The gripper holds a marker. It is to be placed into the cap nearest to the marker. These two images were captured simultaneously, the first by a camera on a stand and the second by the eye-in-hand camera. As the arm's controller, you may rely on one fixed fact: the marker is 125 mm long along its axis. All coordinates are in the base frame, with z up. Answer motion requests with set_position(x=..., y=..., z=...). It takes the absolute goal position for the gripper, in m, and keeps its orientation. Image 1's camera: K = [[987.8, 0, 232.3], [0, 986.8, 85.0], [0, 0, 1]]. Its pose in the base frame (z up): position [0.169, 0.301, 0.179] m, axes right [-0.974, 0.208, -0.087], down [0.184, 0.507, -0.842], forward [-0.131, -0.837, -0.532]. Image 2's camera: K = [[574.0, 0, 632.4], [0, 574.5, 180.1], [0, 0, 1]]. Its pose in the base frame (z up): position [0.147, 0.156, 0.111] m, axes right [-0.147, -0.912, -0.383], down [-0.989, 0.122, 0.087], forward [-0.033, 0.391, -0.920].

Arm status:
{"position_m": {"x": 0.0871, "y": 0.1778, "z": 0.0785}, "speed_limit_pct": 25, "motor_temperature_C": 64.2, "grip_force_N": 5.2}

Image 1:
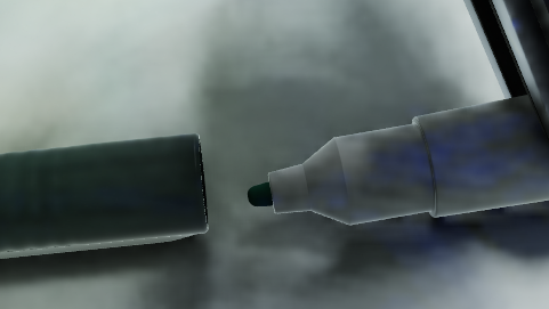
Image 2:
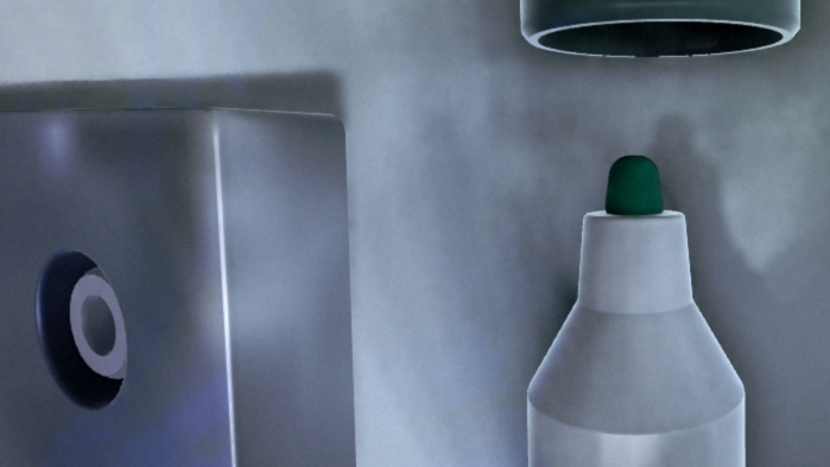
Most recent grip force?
5.2 N
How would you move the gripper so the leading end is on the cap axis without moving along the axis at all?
set_position(x=0.0867, y=0.1752, z=0.0806)
